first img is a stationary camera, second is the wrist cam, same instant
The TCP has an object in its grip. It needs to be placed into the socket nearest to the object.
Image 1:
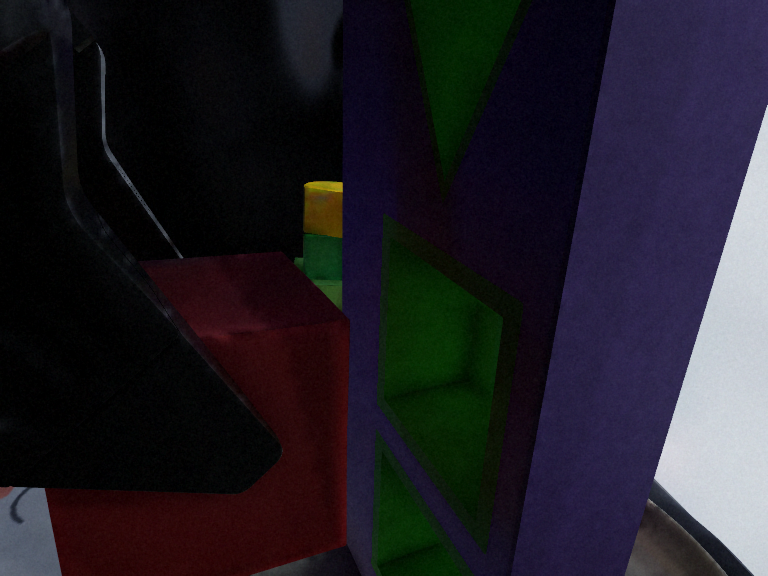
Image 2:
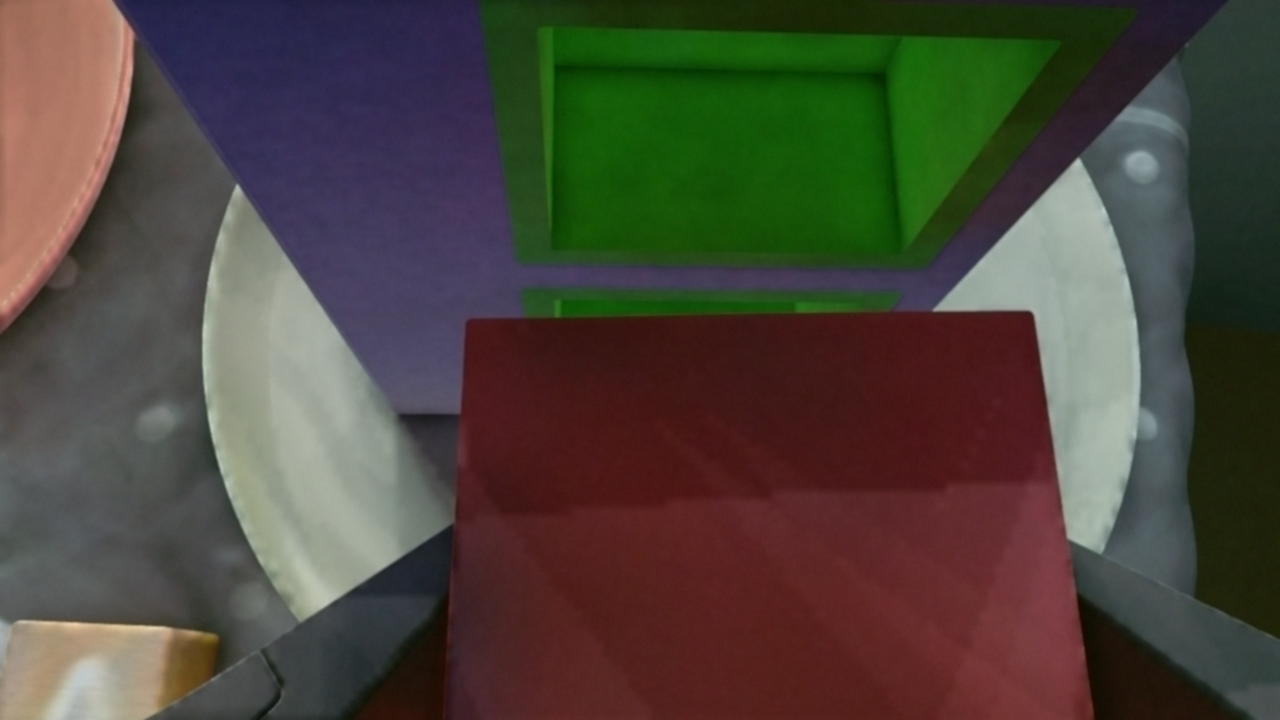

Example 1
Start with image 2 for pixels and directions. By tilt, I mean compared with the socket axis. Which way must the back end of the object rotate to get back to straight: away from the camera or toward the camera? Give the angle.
Away from the camera, 2°

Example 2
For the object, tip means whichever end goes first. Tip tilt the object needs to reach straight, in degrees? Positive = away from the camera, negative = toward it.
-2°

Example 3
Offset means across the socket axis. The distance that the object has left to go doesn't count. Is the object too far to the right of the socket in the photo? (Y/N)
N

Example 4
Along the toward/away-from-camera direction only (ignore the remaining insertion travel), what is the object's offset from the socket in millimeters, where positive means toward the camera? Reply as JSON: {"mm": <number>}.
{"mm": 1}

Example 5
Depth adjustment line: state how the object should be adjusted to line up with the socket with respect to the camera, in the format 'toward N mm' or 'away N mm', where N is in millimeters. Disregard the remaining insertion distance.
away 1 mm

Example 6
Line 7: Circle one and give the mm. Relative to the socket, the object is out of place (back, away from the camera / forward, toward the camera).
Forward, toward the camera, 1 mm
